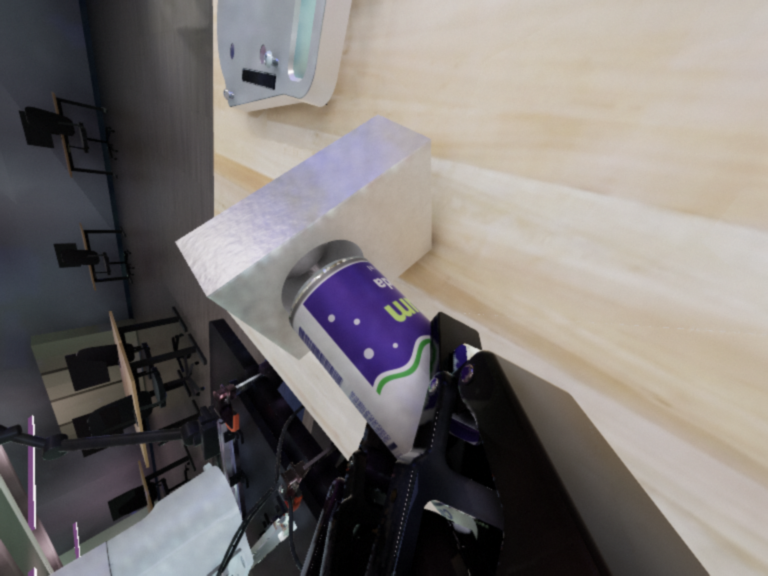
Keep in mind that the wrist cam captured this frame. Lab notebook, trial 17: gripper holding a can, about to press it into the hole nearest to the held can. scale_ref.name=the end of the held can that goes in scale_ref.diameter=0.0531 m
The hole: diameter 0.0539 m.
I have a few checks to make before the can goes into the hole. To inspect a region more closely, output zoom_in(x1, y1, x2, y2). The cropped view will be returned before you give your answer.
zoom_in(210, 180, 520, 490)
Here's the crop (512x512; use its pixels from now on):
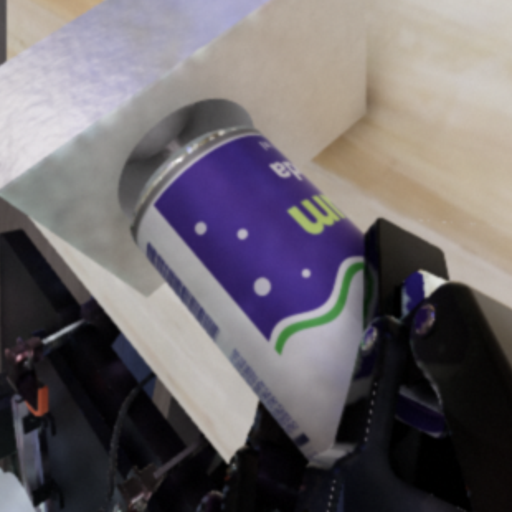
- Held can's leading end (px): (193, 179)
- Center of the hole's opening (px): (192, 167)
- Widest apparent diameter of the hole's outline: 160 px
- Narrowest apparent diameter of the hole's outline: 98 px
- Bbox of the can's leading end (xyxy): [131, 125, 247, 229]
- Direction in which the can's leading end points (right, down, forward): [-0.67, -0.67, 0.30]
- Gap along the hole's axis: 6.7 mm
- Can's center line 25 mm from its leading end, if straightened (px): (239, 228)
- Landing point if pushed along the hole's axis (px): (182, 167)
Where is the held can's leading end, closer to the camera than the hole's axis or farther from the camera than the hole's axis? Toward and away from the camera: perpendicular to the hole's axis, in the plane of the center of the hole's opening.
Closer
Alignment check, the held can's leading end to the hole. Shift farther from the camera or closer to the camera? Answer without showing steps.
Farther
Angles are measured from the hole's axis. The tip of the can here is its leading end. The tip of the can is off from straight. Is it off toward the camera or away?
toward
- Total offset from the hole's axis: 4.5 mm
